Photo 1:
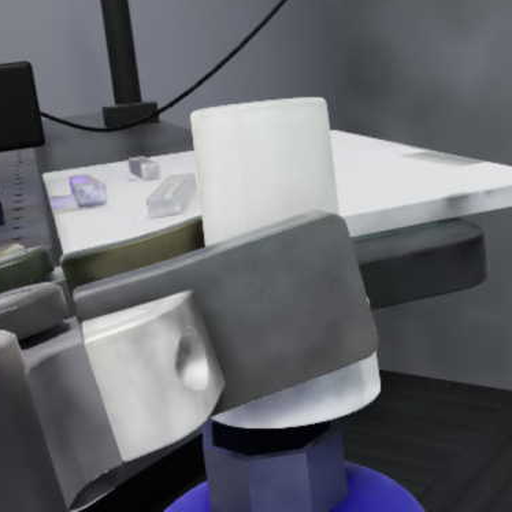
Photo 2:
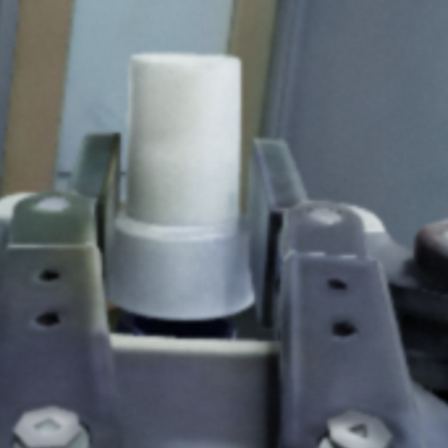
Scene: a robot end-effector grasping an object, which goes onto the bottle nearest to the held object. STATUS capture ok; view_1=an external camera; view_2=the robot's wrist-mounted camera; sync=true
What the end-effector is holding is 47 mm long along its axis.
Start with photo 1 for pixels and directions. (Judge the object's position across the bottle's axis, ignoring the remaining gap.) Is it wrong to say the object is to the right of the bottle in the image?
No
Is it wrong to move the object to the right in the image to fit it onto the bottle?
Yes
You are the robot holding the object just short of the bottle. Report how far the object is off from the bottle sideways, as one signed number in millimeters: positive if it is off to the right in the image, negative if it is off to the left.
+4.0 mm
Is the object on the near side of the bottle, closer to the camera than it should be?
No
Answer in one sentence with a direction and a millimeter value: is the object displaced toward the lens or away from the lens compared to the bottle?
It is displaced 1.0 mm away from the lens.
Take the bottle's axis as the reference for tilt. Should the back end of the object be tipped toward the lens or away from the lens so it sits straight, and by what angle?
Toward the lens, 6°
